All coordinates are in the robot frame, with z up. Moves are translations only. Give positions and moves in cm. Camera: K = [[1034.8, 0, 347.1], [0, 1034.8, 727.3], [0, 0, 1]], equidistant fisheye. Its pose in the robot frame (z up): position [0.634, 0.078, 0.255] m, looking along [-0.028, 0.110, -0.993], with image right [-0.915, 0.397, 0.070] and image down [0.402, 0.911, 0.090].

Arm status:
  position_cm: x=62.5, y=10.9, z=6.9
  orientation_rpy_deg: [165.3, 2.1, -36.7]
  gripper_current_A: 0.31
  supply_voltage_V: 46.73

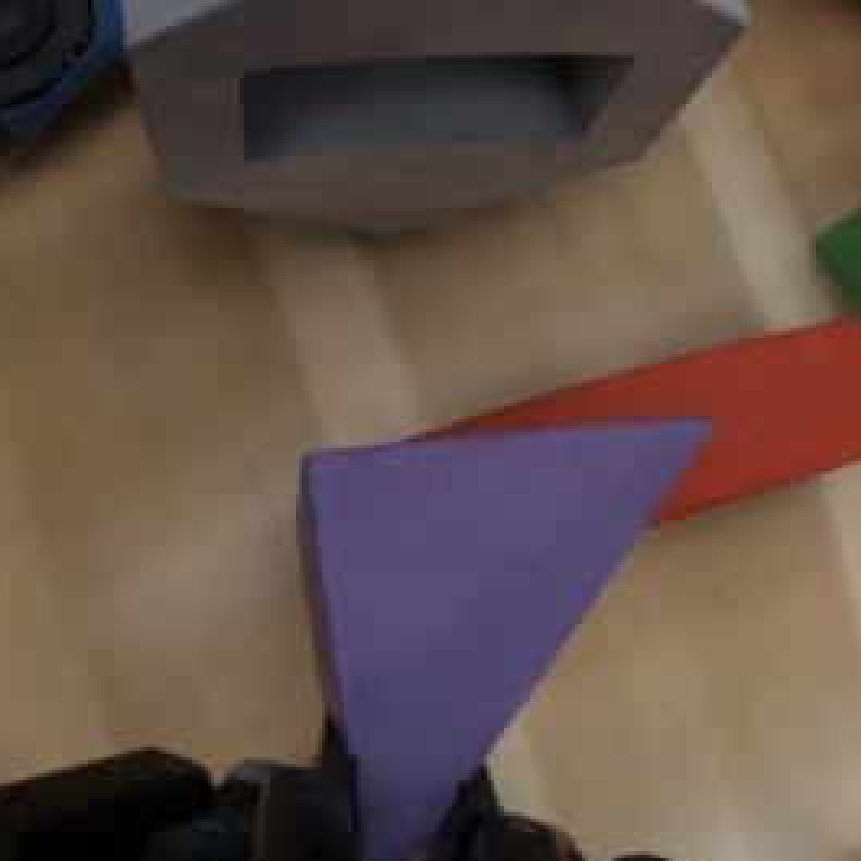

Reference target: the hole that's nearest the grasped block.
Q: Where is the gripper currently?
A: x=62.5, y=10.9, z=6.9
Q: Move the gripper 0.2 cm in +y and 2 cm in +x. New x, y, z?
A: x=64.5, y=11.1, z=6.9
